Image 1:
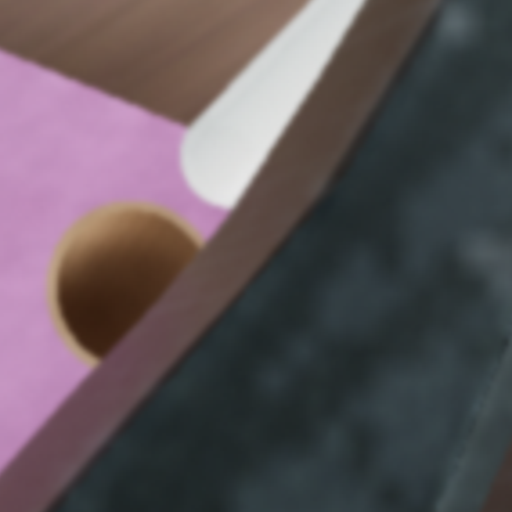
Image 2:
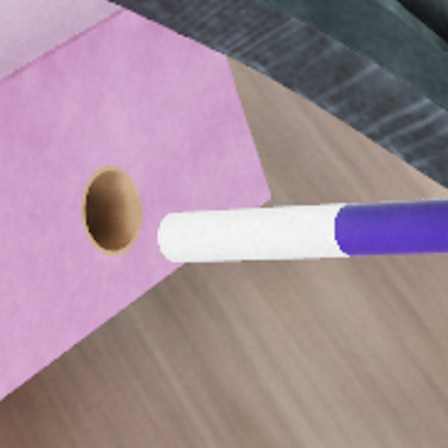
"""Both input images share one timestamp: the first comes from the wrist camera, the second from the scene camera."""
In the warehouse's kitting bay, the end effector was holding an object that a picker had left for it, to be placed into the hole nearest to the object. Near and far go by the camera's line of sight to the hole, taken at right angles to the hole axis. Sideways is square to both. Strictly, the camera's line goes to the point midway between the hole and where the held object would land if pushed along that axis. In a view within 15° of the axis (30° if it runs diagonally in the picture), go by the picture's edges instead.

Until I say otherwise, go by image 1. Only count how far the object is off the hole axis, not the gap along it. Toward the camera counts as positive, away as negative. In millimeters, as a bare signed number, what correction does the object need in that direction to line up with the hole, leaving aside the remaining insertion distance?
3.3
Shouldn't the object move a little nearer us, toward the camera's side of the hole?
Yes
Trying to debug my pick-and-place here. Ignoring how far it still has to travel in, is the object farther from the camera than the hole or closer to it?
Farther
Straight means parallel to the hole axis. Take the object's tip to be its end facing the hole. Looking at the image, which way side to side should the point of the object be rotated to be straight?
Right
